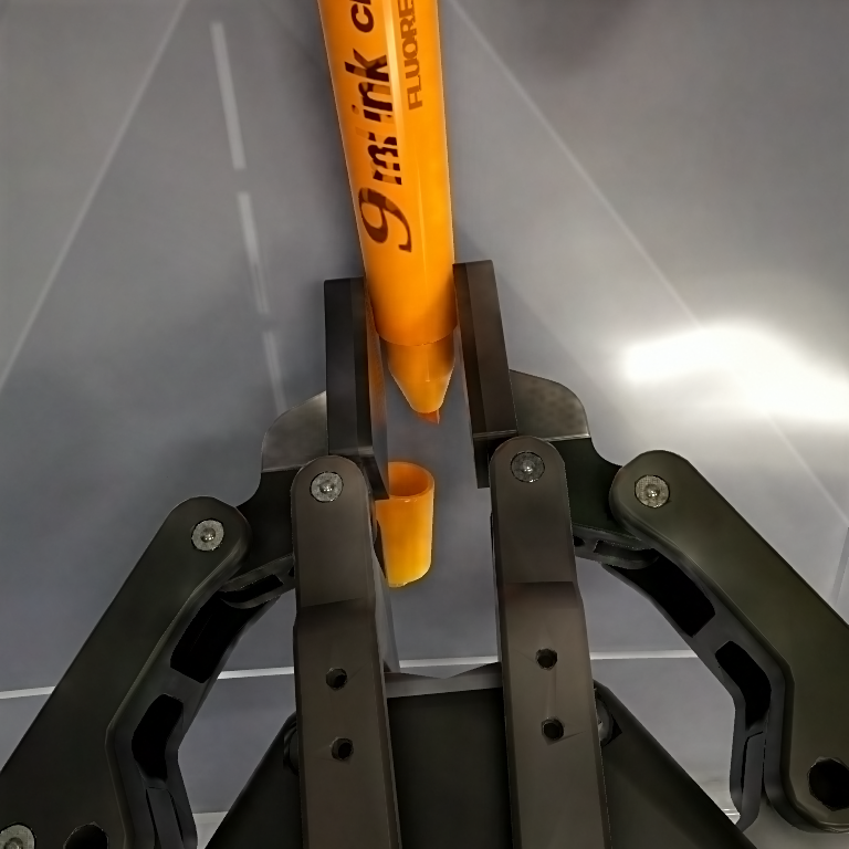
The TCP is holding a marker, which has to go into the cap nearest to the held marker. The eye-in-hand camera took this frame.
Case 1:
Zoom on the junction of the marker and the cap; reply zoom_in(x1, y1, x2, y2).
zoom_in(230, 260, 610, 640)
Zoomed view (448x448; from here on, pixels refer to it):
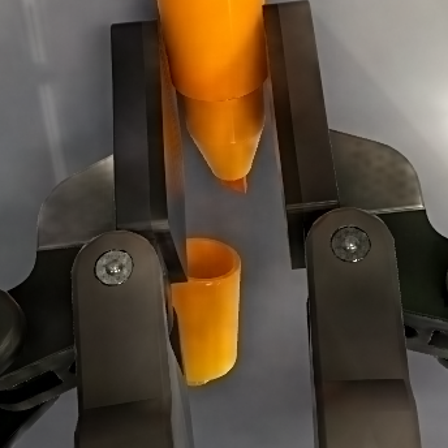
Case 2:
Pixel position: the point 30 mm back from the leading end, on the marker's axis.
(221, 53)
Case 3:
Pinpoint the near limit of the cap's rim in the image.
(199, 278)
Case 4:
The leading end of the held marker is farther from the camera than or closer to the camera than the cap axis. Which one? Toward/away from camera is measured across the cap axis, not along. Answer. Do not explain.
Closer
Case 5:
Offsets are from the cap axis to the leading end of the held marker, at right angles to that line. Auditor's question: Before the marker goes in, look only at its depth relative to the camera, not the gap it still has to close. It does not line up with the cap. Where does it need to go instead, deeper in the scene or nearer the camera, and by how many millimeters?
Deeper in the scene, 4.6 mm
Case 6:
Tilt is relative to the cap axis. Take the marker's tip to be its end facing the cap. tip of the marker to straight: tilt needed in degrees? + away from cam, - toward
-11°
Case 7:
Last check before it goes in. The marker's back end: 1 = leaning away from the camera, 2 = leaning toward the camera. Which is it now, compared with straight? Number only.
2
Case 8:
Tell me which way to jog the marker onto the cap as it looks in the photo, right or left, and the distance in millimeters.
Left, 5.8 millimeters
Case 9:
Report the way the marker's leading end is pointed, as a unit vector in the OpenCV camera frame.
[0.10, 0.75, 0.65]
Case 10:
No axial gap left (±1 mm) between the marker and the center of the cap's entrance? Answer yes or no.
No
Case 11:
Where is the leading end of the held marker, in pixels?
(237, 189)
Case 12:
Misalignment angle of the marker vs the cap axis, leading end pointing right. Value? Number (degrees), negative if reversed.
+10
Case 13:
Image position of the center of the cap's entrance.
(201, 259)
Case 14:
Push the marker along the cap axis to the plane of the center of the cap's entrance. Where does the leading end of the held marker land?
(229, 274)
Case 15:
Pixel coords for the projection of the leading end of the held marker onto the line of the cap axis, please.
(207, 175)
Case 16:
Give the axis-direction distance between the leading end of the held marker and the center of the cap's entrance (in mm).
19.5 mm
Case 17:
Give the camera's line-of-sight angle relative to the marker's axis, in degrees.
50 deg
